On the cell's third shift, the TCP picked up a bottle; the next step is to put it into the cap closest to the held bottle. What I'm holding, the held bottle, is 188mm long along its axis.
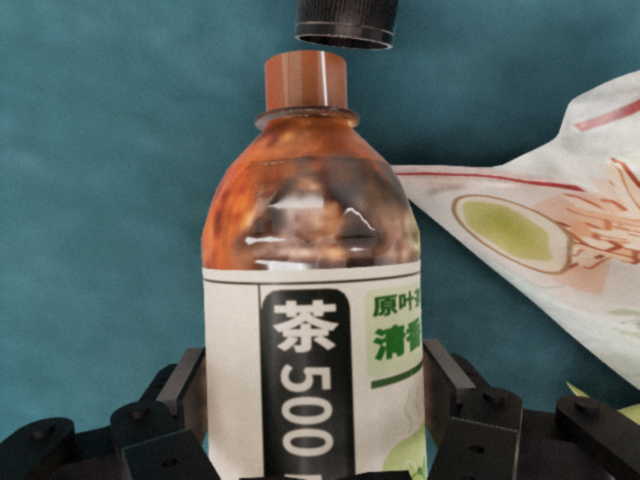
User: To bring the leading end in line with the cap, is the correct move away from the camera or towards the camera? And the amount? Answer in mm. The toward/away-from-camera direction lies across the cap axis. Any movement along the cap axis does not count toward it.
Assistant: Unclear from this view: somewhere between 9.0 mm towards and 3.0 mm away. I'd look again from closer, or from another side.

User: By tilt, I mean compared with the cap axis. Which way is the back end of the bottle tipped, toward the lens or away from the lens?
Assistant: Toward the lens

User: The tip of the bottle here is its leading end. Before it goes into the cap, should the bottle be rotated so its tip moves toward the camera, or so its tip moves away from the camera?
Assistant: It should be rotated so its tip moves toward the camera.

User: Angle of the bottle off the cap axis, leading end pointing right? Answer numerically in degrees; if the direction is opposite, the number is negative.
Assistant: -7

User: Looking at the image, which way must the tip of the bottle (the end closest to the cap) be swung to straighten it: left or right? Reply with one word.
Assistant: right

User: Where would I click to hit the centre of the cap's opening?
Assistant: (343, 42)

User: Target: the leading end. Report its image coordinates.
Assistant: (305, 66)

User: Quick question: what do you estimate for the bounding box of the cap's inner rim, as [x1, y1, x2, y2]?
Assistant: [299, 35, 388, 48]

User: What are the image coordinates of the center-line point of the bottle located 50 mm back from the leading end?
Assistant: (310, 228)

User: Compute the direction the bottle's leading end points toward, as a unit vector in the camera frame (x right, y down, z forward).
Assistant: [-0.03, -1.00, -0.01]

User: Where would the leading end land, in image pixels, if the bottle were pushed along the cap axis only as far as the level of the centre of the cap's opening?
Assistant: (307, 38)
